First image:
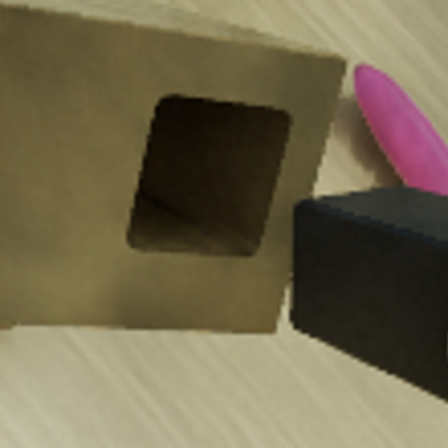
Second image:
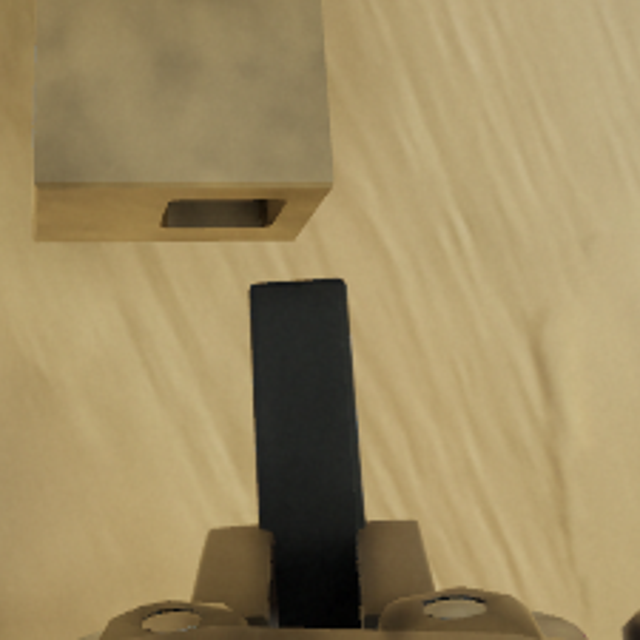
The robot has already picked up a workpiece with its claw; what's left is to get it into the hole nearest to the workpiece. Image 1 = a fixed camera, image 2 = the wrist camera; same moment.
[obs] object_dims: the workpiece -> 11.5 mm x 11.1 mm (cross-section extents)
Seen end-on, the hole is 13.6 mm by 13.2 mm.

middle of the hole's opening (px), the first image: x=209, y=179
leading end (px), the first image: x=343, y=255
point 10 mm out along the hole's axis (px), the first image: x=273, y=212
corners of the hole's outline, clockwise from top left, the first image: x=156, y=92, x=295, y=110, x=257, y=258, x=123, y=249
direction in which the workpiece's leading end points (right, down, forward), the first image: [-0.37, -0.33, 0.87]
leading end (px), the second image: x=298, y=291
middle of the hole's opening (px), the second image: x=221, y=214
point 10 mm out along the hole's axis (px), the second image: x=224, y=301
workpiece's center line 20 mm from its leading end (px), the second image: x=310, y=470
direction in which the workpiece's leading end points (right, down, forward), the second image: [-0.03, -0.87, 0.49]
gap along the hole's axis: 8 mm
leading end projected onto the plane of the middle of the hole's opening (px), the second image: x=294, y=221
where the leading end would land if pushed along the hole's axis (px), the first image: x=288, y=226

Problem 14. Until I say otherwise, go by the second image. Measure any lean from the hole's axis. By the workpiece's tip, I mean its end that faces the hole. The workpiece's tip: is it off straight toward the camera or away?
Away, by 6°.

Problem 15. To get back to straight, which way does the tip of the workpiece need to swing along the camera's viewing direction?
Toward the camera

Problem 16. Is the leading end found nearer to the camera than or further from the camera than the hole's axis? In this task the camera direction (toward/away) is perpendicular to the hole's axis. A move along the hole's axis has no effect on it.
further

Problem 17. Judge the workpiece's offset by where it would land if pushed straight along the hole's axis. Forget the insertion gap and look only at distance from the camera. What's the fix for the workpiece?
Move it toward the camera.

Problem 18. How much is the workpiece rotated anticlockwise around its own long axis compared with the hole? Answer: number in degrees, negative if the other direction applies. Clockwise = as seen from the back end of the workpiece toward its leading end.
12

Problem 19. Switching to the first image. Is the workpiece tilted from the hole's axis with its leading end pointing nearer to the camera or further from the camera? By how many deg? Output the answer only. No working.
2° further
